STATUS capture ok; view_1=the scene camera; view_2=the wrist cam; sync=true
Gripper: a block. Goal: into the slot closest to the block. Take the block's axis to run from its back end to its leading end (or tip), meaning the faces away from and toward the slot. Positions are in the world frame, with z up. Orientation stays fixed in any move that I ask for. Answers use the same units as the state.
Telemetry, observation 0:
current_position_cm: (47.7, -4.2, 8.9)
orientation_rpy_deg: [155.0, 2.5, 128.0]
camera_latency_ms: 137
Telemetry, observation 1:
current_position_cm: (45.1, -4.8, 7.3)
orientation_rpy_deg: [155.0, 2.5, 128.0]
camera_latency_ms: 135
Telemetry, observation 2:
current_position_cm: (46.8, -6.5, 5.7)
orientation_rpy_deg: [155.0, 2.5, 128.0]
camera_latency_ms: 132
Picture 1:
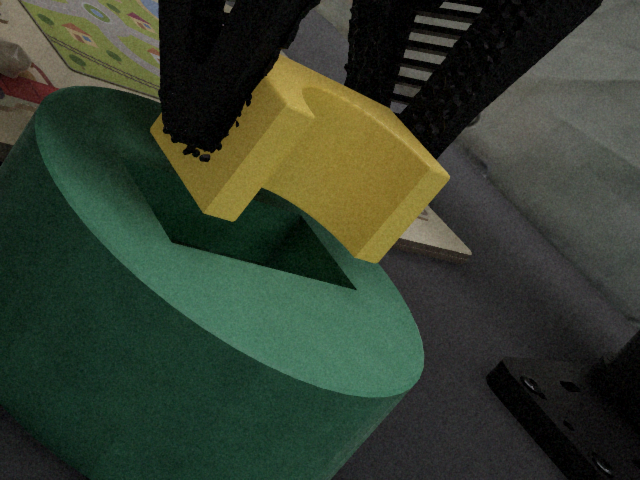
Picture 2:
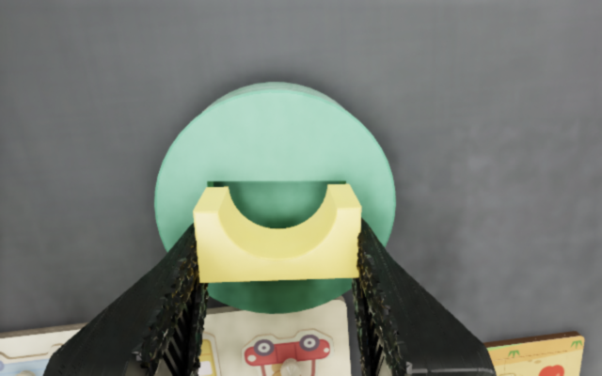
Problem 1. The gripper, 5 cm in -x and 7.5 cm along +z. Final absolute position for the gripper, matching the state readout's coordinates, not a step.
(41.8, -6.5, 13.2)
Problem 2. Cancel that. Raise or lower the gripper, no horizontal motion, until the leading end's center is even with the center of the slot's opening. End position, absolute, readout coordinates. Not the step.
(46.8, -6.5, 4.8)
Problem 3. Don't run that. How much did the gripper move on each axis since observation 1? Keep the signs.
(1.7, -1.7, -1.6)
